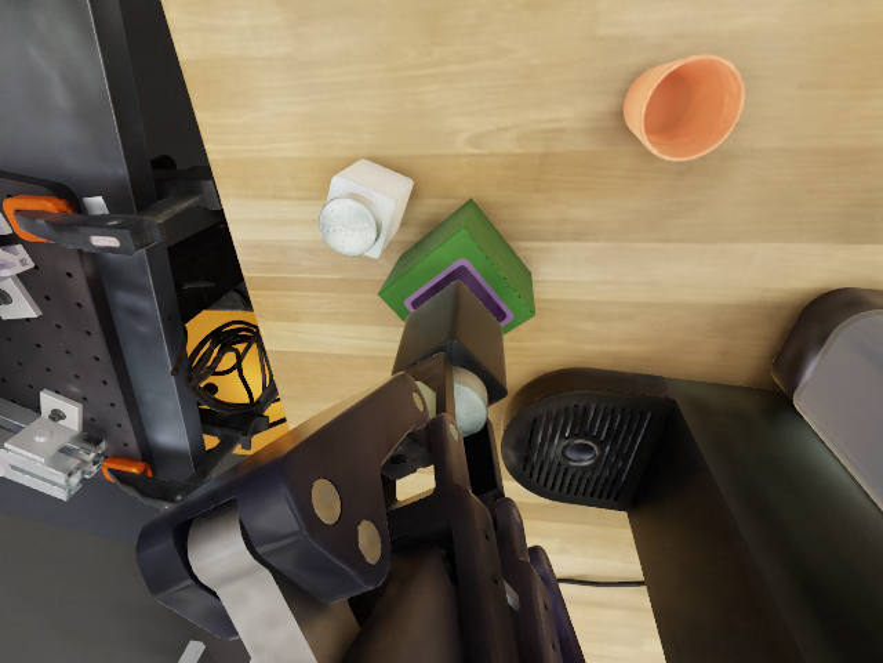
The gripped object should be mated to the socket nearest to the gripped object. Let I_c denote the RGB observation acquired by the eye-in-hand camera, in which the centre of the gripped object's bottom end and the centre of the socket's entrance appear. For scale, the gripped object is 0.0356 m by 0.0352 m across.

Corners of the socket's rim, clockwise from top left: (408, 303), (463, 262), (509, 316), (454, 351)
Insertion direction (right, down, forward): [0.14, -0.52, 0.84]

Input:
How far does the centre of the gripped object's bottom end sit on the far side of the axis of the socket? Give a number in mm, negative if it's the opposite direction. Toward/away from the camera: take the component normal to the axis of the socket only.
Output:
-8.4

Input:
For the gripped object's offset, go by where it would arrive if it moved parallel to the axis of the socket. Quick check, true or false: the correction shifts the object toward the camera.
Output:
False
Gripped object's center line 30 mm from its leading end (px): (451, 357)
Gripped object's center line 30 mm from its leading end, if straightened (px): (446, 356)
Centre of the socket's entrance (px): (458, 310)
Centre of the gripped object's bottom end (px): (454, 322)
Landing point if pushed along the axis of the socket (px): (459, 296)
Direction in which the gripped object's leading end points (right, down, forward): [0.07, -0.54, 0.84]

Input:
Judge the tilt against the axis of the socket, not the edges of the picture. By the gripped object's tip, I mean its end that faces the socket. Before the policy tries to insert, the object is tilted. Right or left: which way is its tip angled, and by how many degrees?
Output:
Left, 4 degrees

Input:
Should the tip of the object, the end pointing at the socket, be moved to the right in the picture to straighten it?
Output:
Yes
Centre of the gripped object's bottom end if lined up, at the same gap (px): (452, 336)
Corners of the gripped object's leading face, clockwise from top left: (404, 316), (458, 276), (504, 327), (450, 362)
